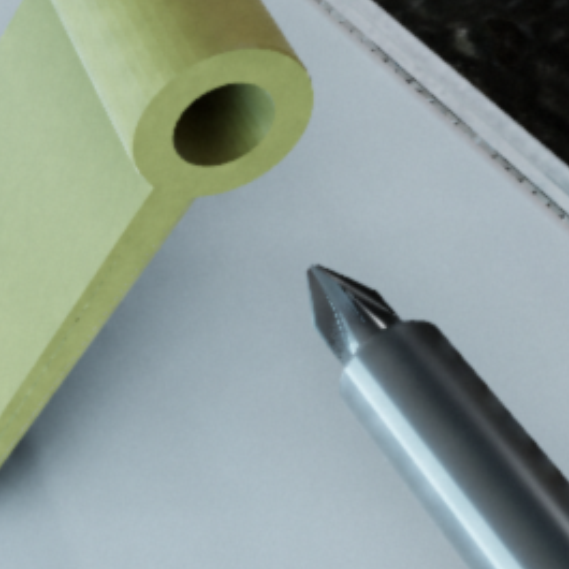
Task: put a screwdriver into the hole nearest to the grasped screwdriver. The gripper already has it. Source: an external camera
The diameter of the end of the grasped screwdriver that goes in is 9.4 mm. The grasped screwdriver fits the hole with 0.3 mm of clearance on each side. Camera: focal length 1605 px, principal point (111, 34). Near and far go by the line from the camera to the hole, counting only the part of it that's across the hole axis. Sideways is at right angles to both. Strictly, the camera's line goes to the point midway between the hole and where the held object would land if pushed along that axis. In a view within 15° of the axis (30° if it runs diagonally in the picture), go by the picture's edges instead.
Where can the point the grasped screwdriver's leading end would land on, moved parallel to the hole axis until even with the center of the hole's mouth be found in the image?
(226, 118)

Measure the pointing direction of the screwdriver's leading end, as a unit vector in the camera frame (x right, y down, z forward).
[-0.44, -0.55, 0.71]

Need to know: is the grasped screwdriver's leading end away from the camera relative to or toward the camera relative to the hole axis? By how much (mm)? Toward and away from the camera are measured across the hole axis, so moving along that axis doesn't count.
toward, 0.7 mm

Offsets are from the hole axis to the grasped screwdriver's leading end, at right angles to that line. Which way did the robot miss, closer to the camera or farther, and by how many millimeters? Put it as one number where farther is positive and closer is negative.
-0.7 mm

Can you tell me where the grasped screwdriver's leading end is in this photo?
(312, 268)

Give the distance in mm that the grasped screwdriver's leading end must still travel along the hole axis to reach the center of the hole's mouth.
19.1 mm

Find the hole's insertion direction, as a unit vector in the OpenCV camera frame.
[-0.32, -0.61, 0.72]

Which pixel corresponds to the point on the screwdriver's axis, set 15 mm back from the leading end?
(416, 397)

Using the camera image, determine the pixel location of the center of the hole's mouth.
(224, 125)

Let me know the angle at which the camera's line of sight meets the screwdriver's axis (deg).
56 degrees

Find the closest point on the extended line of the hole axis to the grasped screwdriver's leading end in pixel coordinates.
(309, 275)
